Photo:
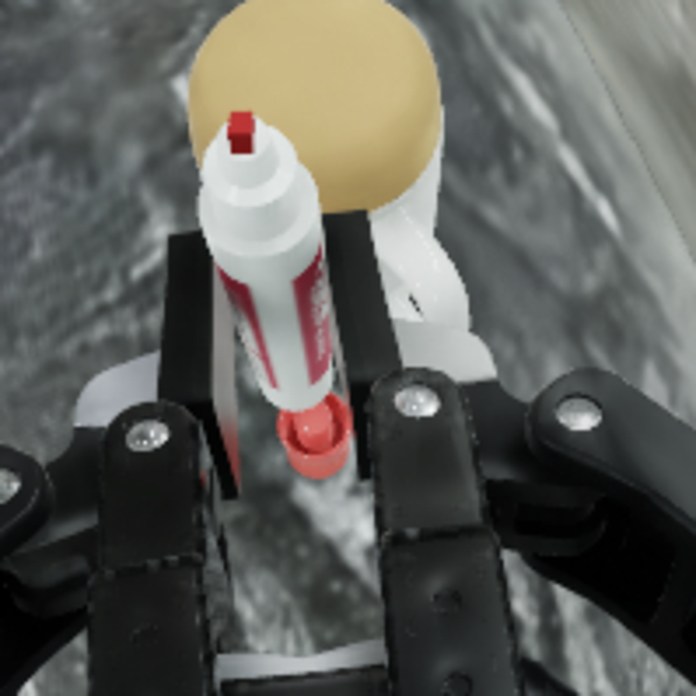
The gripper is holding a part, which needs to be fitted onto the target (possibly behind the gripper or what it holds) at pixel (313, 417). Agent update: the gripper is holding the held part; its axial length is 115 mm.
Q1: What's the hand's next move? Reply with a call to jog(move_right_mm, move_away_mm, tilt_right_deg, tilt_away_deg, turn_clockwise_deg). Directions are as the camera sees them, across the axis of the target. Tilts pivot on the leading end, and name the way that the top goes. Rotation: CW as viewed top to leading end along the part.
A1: jog(2.2, -2.8, 0, 6, 0)
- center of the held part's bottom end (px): [296, 376]
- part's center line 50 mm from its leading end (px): [280, 303]
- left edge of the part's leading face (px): [259, 382]
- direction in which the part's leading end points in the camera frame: [0.09, 0.42, 0.90]
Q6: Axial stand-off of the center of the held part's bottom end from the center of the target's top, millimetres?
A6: Unclear from this far: probably 4 to 29 mm. A closer look would settle it.
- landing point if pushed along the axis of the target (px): [302, 408]
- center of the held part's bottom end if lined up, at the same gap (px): [307, 385]
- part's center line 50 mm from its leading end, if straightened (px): [276, 275]
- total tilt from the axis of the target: 6 degrees
